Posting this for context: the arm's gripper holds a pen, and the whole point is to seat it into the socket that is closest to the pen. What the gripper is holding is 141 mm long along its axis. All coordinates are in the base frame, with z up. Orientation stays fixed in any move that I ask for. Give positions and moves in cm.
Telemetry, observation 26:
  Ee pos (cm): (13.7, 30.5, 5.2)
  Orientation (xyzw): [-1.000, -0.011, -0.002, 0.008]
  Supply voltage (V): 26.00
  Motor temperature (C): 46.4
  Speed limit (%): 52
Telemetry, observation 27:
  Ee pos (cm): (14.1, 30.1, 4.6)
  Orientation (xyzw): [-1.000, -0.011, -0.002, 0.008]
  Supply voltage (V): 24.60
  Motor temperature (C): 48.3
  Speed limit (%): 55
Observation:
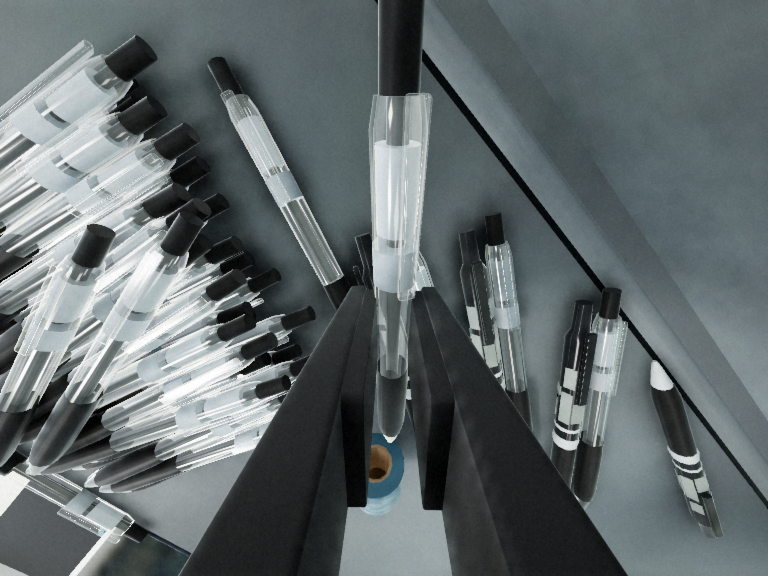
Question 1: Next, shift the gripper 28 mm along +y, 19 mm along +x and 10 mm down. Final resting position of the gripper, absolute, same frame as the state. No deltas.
(16.0, 32.9, 3.6)
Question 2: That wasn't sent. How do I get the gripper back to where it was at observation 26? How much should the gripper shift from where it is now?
(-0.4, 0.4, 0.6)
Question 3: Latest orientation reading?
[-1.000, -0.011, -0.002, 0.008]
